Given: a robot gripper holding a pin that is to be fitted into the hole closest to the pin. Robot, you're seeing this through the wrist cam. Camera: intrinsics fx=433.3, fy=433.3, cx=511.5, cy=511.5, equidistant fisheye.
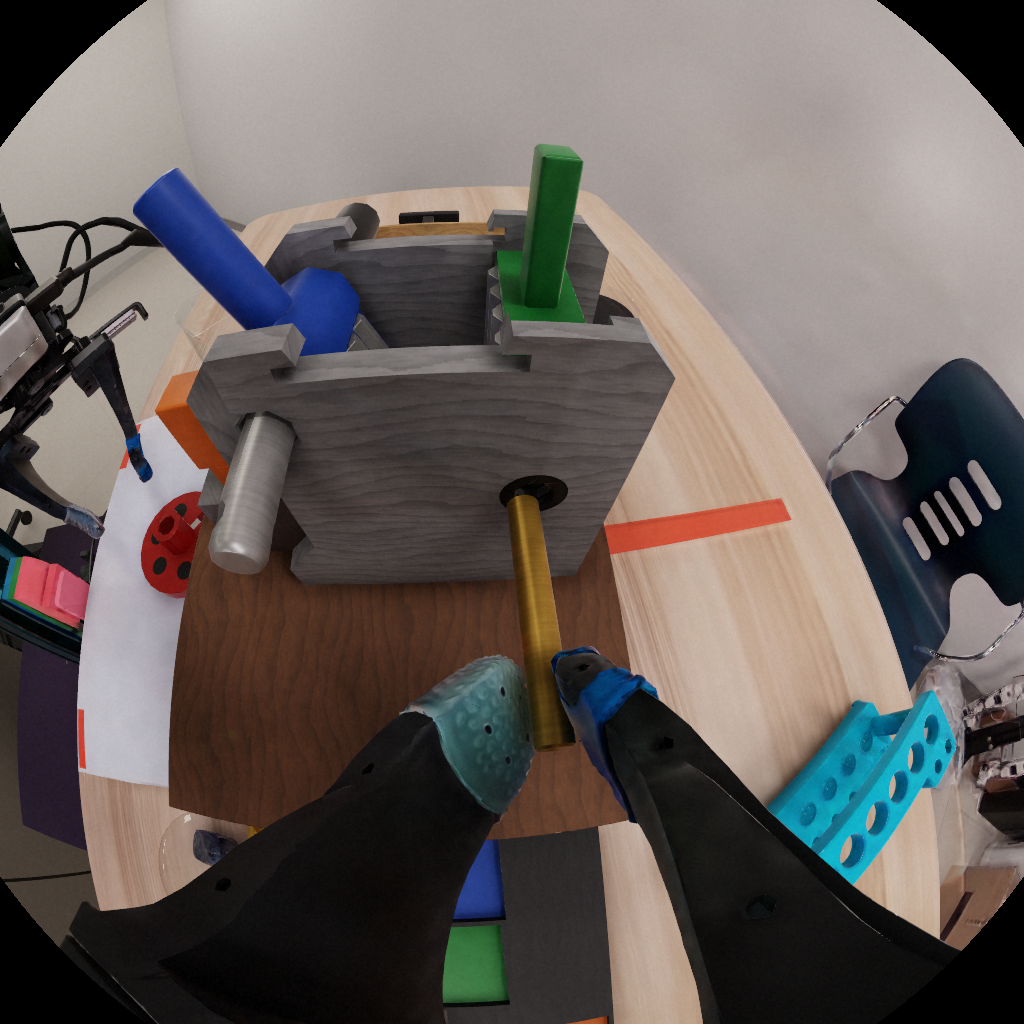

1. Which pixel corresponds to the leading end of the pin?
(522, 503)
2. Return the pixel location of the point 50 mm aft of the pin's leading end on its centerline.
(549, 703)
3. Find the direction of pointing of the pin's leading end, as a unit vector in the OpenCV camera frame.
[-0.09, -0.79, 0.61]
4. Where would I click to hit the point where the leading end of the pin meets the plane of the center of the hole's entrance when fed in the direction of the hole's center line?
(521, 491)
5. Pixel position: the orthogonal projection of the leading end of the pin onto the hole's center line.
(535, 505)
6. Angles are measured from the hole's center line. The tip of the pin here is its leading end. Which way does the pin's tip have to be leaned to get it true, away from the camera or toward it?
Toward
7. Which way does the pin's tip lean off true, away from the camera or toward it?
Away
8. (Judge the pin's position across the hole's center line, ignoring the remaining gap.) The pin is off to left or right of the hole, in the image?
Left
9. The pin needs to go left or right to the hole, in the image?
Right
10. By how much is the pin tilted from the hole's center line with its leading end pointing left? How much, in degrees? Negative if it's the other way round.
2
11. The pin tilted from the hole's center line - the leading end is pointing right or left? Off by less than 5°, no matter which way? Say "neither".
neither
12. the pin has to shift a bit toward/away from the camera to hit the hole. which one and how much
away, 2 mm
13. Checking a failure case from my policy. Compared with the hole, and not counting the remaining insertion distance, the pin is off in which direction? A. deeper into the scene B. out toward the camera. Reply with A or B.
B
